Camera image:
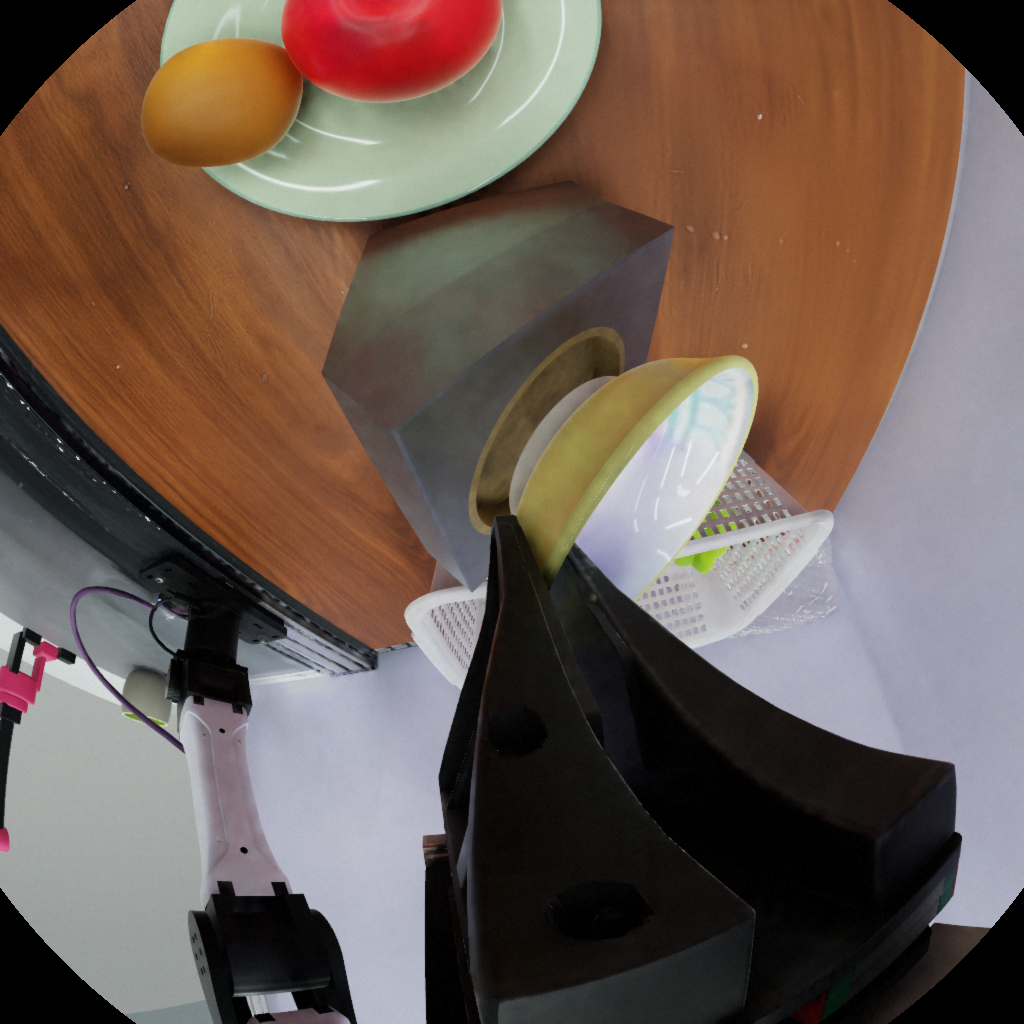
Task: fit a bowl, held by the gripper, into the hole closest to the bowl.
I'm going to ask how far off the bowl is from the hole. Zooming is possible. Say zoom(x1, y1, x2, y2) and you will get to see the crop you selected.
zoom(350, 220, 710, 580)
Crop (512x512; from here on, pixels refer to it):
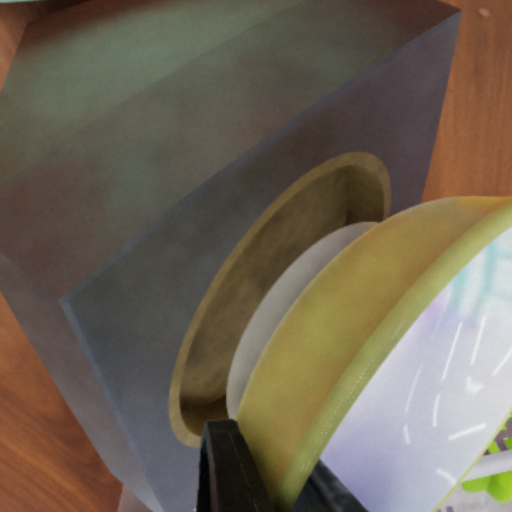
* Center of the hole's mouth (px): [293, 309]
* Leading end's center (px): [323, 337]
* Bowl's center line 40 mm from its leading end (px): [441, 424]
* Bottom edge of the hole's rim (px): [206, 437]
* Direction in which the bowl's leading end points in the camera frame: [-0.64, -0.57, 0.51]
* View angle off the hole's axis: 68.9 degrees
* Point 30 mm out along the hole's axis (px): [380, 369]
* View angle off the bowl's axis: 61.8 degrees
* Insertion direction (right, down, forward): [-0.74, -0.58, 0.34]
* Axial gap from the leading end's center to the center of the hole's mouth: 13.1 mm
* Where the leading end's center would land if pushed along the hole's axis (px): [285, 311]
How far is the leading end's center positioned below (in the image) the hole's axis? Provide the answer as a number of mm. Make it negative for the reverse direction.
1.7
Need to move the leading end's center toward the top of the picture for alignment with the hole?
Yes
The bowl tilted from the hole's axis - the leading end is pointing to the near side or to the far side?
Far side
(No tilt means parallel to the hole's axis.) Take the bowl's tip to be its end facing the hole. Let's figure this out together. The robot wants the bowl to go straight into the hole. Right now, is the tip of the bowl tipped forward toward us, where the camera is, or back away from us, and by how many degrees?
Back away from us, 10.9 degrees.
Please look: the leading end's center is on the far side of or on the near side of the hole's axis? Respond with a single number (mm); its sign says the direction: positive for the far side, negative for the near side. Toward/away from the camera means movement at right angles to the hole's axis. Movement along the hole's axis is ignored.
-3.7
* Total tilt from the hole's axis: 10.9 degrees
